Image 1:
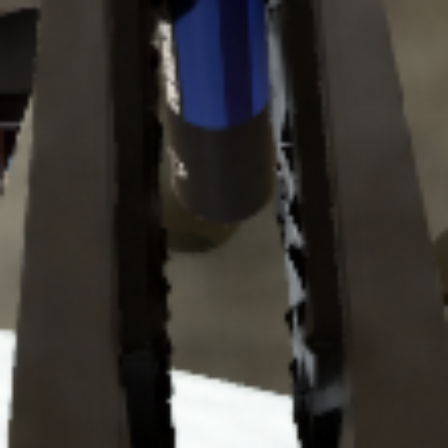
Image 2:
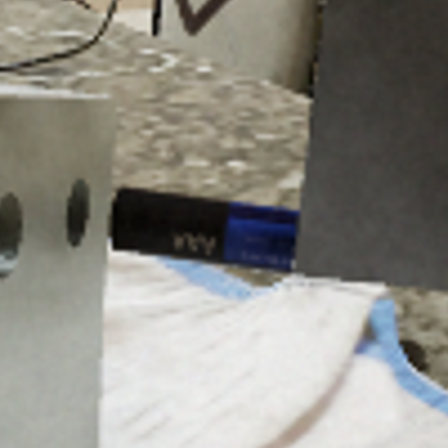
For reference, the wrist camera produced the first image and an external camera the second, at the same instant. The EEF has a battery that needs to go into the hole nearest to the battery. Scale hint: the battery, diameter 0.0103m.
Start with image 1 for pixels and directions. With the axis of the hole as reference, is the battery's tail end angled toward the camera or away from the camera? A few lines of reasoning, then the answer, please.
If it were straight, the battery would be seen about 28° from end-on
It's seen about 31° from end-on
Its tail end leans 31 - 28 = 3° away from the camera, so its leading end points toward the camera
Final answer: Away
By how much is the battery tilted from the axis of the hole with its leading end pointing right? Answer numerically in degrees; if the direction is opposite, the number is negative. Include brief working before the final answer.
Leading end at (225, 183)
20 mm back along its center line: (216, 69)
If it were straight, that would be at (239, 81)
The difference has a component of 23.8 px left
At about 11.01 px/mm, that's 23.8 / 11.01 = 2.2 mm
Its tail end leans asin(2.2 / 20) = 6° that way, so its leading end points right
Final answer: 6
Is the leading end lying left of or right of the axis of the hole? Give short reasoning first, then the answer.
Leading end at (225, 183), hole at (188, 202)
Gap along the axis ≈ 6.9 mm
Pushed straight in, it lands at (221, 215)
Its miss has a component of 33.7 px right
Scale that way ≈ 9.78 px/mm
Offset = 33.7 / 9.78 = 3.4 mm
Final answer: Right
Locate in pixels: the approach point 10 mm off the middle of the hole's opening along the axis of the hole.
(193, 156)
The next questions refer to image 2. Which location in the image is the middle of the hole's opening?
(78, 213)
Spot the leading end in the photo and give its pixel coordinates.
(113, 217)
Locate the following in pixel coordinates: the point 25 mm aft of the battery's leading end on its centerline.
(271, 239)
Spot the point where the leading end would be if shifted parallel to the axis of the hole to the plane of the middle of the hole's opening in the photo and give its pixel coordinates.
(71, 211)
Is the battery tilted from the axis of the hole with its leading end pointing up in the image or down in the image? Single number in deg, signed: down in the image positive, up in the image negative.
-1
